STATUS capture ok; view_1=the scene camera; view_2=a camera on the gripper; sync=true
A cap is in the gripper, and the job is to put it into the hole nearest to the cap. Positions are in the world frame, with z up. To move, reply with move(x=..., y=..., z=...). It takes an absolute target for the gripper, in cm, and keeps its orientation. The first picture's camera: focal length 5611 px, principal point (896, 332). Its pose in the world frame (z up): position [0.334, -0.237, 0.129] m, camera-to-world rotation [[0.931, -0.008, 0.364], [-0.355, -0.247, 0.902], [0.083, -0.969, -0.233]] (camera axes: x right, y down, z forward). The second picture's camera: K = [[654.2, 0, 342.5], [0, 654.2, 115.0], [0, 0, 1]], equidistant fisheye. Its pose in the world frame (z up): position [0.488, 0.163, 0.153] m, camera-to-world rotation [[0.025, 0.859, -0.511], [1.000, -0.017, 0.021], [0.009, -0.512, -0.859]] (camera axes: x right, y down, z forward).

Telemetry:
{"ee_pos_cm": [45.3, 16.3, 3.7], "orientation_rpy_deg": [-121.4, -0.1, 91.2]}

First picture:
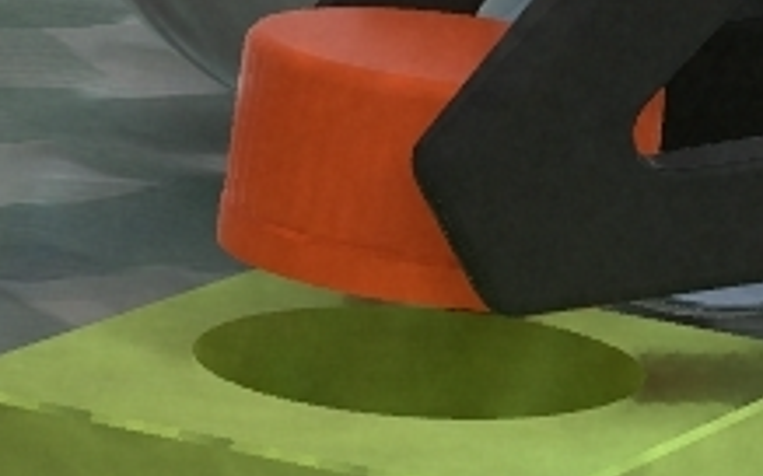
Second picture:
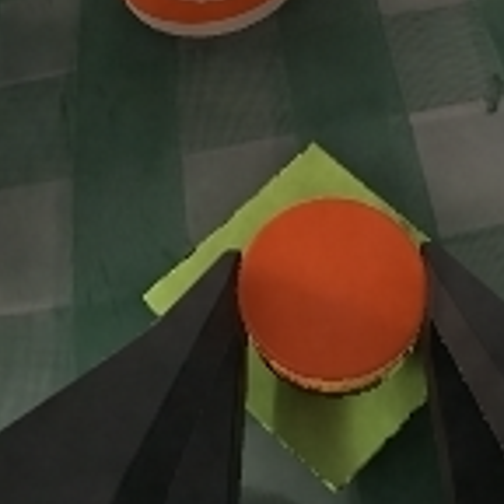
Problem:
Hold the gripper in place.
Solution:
move(x=45.3, y=16.3, z=3.7)
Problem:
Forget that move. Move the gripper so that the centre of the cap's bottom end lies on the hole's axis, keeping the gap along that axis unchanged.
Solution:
move(x=45.3, y=16.3, z=3.7)
